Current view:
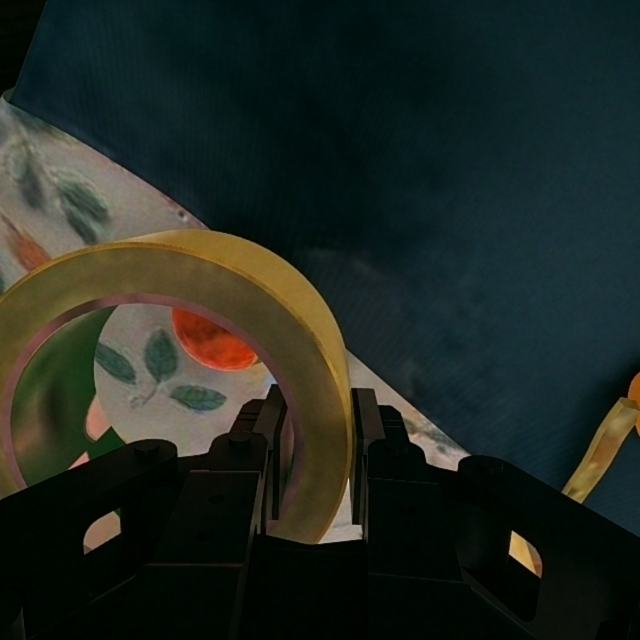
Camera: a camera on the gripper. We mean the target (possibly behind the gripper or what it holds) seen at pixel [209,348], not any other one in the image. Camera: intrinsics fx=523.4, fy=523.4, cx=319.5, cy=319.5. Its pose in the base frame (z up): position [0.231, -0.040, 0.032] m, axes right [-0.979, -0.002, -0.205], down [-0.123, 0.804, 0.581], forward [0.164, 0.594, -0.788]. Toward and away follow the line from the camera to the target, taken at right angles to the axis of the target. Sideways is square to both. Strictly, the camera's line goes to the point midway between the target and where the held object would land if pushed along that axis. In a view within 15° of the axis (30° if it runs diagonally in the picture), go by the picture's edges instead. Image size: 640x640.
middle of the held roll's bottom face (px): (199, 380)
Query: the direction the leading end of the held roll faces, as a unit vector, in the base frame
[0.15, 0.39, -0.91]
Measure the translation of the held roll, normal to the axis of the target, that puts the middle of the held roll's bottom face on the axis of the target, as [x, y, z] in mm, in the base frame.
[6.5, 6.0, 0.0]
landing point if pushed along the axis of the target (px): (223, 338)
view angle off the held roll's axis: 25.0°
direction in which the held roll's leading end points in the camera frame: [0.04, -0.23, 0.97]
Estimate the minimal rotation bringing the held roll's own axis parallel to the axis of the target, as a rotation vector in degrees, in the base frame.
[-23, 9, 0]
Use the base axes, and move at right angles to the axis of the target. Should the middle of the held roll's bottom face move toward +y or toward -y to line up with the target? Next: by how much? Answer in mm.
+y, 6 mm
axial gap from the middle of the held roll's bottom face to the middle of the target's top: 24 mm
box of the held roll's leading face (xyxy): [52, 229, 349, 512]
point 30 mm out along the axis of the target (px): (177, 402)
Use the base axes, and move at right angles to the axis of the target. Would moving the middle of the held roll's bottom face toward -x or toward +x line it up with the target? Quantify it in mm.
+x, 6 mm
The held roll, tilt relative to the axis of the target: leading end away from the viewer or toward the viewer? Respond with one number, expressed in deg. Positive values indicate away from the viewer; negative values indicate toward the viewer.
24.4
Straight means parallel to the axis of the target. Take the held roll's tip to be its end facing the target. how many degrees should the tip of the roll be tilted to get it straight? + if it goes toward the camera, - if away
+24.4°
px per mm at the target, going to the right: 2.6
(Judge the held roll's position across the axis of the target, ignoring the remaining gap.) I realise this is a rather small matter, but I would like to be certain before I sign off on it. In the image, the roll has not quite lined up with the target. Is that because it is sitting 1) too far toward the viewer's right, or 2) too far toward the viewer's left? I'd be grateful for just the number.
1
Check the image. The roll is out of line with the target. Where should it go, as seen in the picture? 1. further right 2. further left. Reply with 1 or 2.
2
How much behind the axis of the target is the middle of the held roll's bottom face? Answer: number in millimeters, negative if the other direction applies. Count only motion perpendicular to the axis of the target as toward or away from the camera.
-8
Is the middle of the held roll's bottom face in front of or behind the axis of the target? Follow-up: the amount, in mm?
in front, 8 mm
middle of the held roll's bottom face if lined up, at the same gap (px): (184, 390)
